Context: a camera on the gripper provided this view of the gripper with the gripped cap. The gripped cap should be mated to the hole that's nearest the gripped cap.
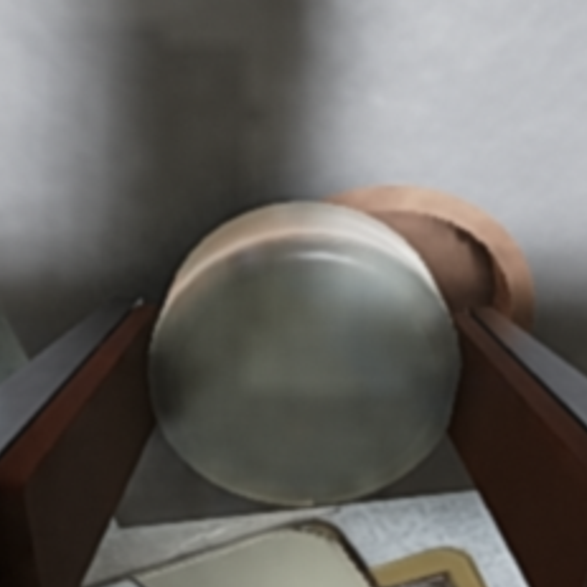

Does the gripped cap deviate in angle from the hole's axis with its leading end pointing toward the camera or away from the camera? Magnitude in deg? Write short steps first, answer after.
Leading end at (302, 335)
10 mm back along its center line: (304, 370)
If it were straight, that would be at (304, 375)
The difference has a component of 5.0 px toward the camera
At about 5.7 px/mm, that's 5.0 / 5.7 = 0.9 mm
Its rear end leans asin(0.9 / 10) = 5° that way, so its leading end points away from the camera
=> Away, 5°
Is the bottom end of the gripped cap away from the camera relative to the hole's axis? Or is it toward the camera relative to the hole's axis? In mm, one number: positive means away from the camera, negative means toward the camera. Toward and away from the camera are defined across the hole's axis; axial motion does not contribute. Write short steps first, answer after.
Leading end at (302, 335), hole at (377, 337)
Gap along the axis ≈ 4.2 mm
Pushed straight in, it lands at (301, 320)
Its miss has a component of 27.0 px toward the camera
Scale that way ≈ 5.19 px/mm
Offset = 27.0 / 5.19 = 5.2 mm
=> -5.2
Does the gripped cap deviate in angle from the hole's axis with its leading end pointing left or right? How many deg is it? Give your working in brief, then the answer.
Leading end at (302, 335)
10 mm back along its center line: (304, 370)
If it were straight, that would be at (304, 375)
The difference has a component of 0.9 px right
At about 7.16 px/mm, that's 0.9 / 7.16 = 0.1 mm
Its rear end leans asin(0.1 / 10) = 1° that way, so its leading end points left
=> Left, 1°
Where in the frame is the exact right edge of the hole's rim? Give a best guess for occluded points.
(511, 318)
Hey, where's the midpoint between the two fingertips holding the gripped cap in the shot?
(302, 357)
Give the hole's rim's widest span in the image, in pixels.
269 px
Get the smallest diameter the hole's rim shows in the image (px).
219 px
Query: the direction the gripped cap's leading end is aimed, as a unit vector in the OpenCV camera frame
[-0.02, -0.55, 0.83]
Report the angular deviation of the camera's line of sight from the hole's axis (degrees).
35°
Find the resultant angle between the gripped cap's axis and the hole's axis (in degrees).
5°
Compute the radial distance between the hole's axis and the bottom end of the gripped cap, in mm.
12.8 mm
